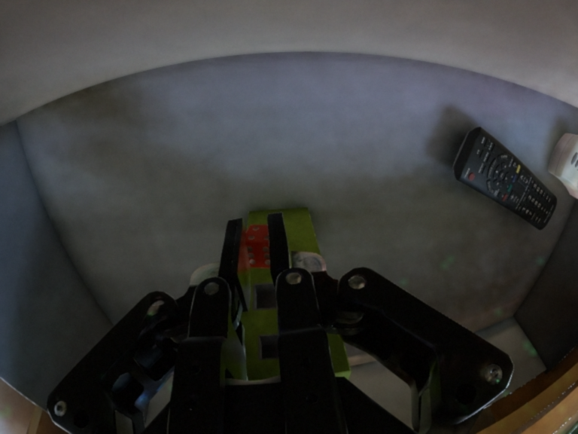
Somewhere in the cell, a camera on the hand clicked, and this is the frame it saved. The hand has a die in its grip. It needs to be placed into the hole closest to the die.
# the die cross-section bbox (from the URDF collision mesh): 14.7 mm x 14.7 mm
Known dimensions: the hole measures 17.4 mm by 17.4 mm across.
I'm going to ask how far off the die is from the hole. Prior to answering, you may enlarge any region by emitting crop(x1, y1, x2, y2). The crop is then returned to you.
crop(210, 220, 330, 340)
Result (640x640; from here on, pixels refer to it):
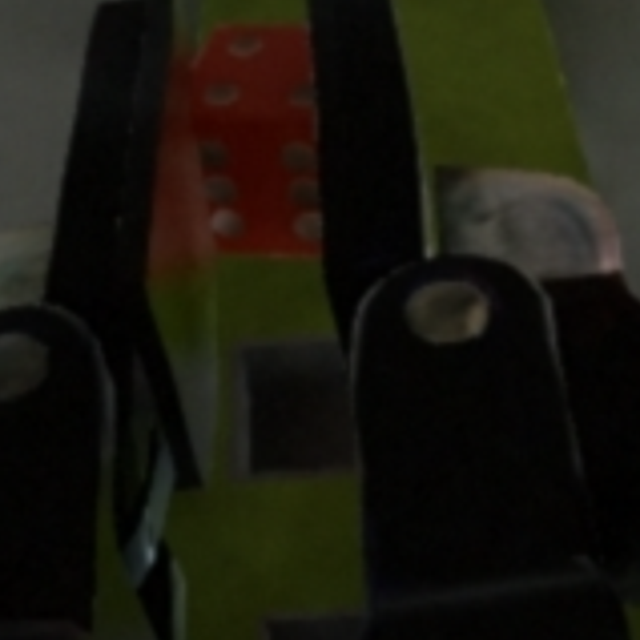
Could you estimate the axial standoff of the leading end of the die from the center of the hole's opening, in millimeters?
26.8
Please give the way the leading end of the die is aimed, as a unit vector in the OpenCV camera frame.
[0.10, 0.86, 0.50]
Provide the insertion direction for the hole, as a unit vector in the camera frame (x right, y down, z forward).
[0.03, 0.85, 0.53]
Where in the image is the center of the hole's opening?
(324, 402)
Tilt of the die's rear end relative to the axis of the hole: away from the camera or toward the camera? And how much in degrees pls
2° away
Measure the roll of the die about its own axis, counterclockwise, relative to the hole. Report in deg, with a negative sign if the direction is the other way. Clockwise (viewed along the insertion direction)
-14
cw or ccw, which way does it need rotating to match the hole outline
ccw
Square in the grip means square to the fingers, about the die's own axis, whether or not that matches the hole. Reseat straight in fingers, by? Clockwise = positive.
-15°
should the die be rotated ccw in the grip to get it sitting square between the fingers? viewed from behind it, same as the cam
yes
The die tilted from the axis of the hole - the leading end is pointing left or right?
Right
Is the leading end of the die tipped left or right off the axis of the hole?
Right
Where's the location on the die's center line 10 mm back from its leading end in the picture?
(279, 114)
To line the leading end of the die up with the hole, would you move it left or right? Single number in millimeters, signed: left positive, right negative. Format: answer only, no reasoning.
-0.4
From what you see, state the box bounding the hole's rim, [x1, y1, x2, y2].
[238, 335, 417, 474]
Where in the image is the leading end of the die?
(297, 205)
